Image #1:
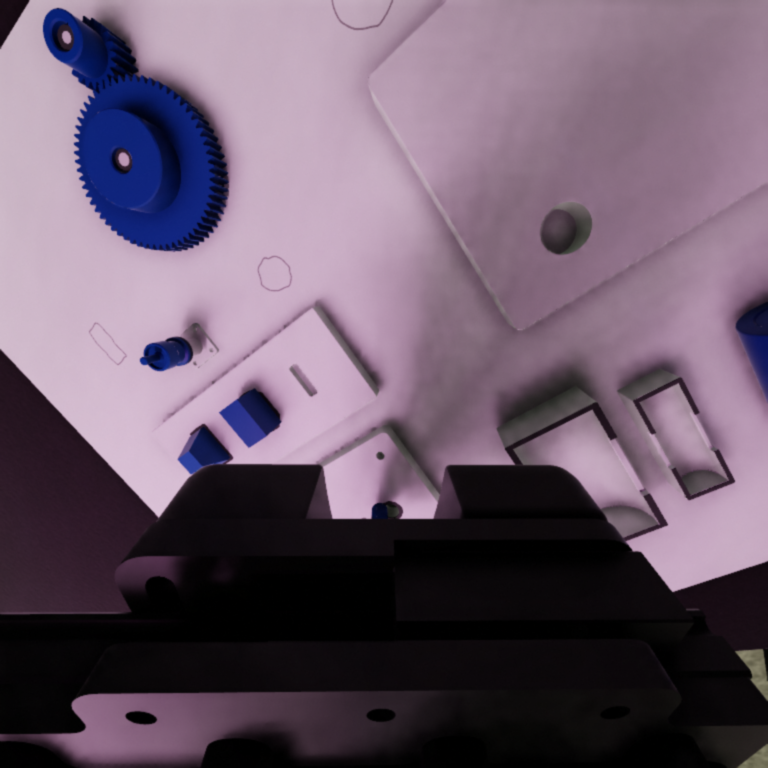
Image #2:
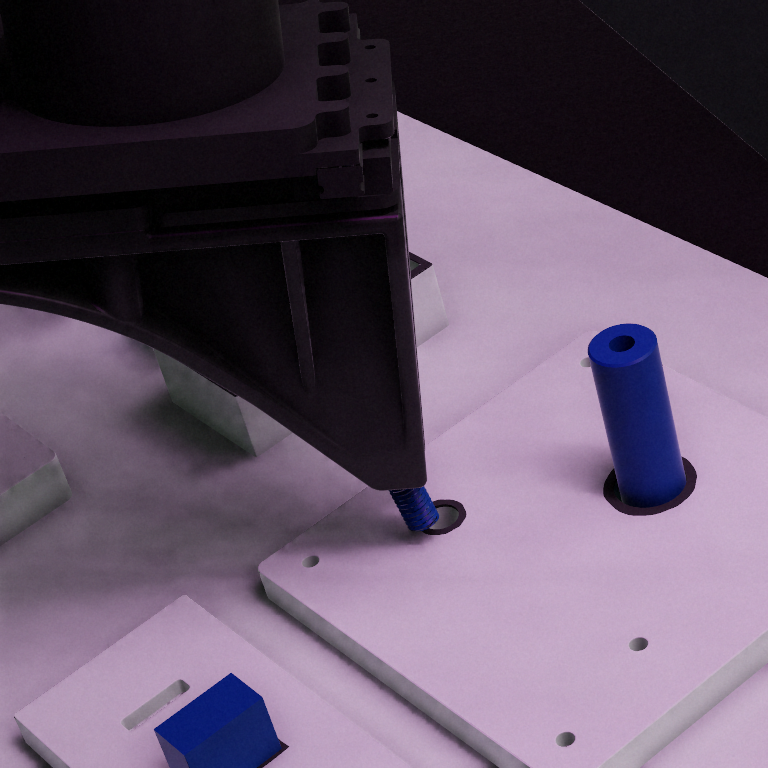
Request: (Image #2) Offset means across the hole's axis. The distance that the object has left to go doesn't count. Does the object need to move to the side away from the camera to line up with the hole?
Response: Yes

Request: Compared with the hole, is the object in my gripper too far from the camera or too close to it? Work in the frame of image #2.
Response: It's too close to the camera.

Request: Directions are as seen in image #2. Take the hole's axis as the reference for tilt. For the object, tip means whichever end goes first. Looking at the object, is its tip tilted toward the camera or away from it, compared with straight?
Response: toward

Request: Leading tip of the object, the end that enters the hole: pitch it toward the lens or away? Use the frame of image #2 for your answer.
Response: Away

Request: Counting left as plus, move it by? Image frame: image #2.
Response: -4 mm

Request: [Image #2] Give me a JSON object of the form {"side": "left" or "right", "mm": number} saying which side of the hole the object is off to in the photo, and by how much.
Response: {"side": "left", "mm": 4}

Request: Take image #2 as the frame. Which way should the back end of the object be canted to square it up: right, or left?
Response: It should be canted right.
